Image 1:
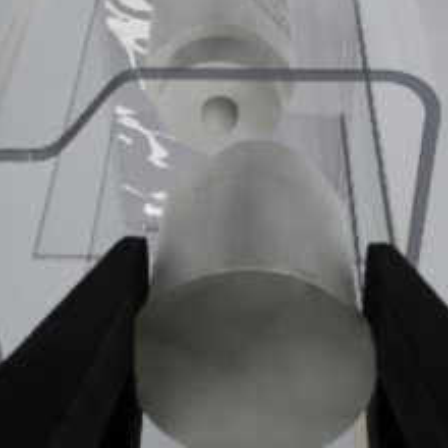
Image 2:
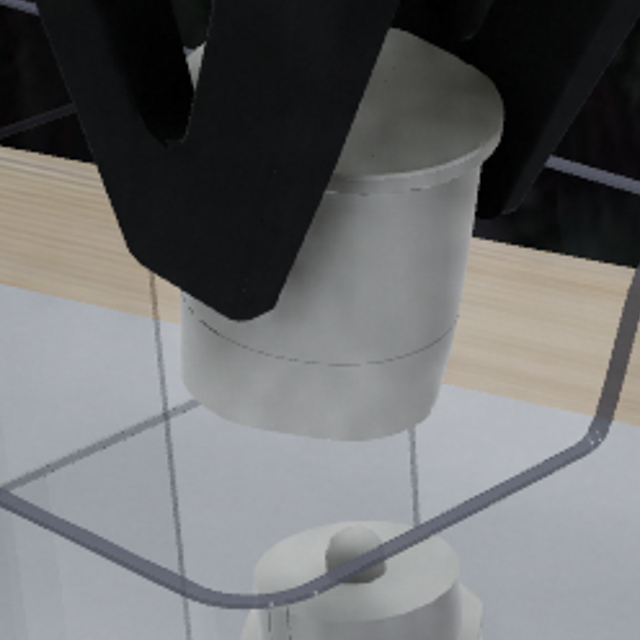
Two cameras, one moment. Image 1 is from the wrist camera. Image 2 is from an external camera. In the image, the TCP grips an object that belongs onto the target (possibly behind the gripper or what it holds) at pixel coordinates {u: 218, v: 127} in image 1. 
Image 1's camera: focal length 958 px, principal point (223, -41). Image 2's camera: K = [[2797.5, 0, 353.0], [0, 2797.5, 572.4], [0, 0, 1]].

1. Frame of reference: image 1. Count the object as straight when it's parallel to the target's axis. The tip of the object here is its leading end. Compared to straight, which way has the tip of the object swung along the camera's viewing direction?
Away from the camera

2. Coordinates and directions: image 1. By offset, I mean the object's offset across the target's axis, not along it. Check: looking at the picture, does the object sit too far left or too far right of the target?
Too far right

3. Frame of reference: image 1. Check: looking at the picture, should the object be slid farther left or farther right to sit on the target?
Farther left

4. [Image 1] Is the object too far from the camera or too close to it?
Too close to the camera, by 2.5 mm.
